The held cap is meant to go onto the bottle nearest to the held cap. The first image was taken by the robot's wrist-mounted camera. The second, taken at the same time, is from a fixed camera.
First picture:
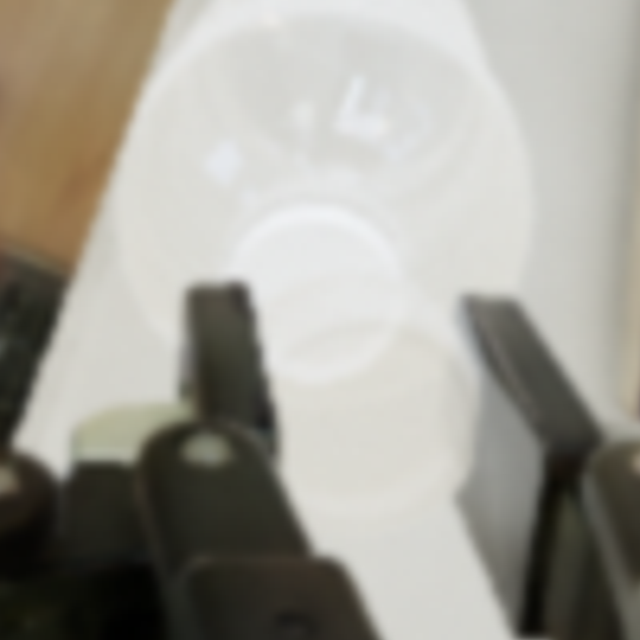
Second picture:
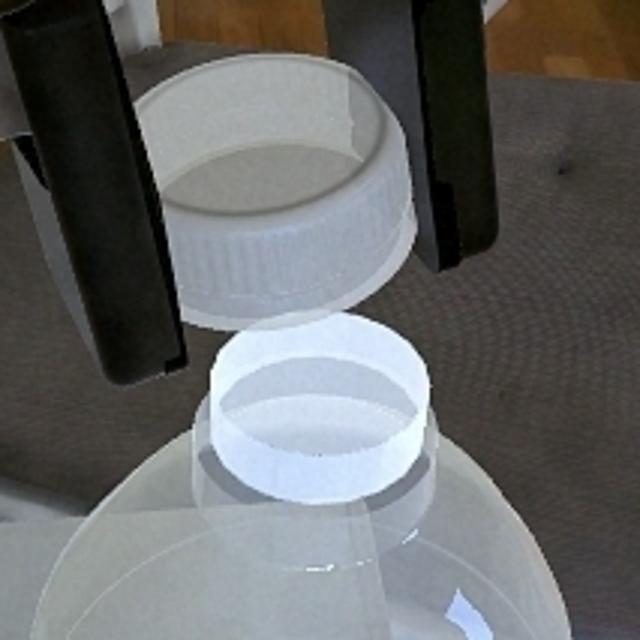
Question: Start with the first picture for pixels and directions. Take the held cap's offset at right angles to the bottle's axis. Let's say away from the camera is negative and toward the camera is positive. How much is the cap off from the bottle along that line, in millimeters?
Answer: -3.8 mm
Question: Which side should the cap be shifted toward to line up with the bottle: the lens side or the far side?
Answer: the lens side
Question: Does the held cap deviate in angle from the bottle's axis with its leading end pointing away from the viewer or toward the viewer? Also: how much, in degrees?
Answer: Away, 1 degree
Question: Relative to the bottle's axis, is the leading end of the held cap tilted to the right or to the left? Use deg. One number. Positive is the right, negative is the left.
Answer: -10
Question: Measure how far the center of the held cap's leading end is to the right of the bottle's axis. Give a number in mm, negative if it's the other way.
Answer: +4.4
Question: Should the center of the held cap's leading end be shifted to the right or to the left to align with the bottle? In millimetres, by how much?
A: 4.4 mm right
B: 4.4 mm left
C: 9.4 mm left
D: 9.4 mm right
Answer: B
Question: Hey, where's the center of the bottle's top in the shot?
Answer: (312, 303)
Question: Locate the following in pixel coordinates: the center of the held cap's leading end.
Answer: (345, 387)
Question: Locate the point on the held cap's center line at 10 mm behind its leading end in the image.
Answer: (360, 422)
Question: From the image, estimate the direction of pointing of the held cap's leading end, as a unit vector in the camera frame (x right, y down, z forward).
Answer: [0.01, -0.29, 0.96]
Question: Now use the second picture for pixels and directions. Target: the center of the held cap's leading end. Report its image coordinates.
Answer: (269, 228)
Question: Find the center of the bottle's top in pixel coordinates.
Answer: (321, 377)
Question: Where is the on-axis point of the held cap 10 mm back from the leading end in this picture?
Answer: (256, 143)
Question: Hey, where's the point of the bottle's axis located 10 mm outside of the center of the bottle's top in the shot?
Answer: (326, 299)
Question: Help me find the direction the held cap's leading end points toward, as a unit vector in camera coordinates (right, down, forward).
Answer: [0.03, 0.77, 0.64]
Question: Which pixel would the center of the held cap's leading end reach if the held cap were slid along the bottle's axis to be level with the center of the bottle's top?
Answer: (265, 366)
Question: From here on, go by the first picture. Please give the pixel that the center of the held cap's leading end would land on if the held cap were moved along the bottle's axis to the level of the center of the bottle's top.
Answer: (346, 333)
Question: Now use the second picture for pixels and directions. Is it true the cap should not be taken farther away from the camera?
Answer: Yes
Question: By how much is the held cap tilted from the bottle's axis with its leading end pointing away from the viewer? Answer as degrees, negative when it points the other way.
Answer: +5
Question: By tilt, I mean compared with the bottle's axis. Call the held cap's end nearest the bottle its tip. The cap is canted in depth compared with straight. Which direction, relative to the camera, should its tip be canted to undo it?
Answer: Toward the camera
